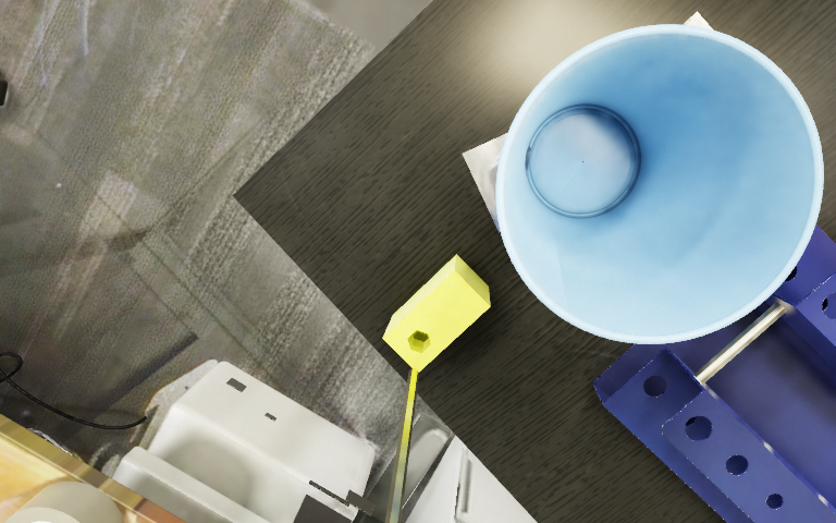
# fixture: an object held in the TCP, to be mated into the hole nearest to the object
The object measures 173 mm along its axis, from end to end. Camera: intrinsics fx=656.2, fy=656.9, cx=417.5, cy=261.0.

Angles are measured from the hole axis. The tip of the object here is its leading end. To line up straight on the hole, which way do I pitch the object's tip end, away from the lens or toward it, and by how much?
Away from the lens, 8.3°
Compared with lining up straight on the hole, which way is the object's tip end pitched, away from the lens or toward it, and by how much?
Toward the lens, 8.3°
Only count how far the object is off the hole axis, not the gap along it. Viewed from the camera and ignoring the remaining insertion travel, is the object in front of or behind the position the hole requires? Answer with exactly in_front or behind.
behind
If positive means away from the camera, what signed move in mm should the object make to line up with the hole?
-8.6 mm
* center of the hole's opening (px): (419,341)
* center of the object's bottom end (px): (414,371)
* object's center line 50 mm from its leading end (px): (400,438)
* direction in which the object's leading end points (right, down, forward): [0.09, -0.33, 0.94]
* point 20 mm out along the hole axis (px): (415,356)
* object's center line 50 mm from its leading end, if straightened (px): (401,420)
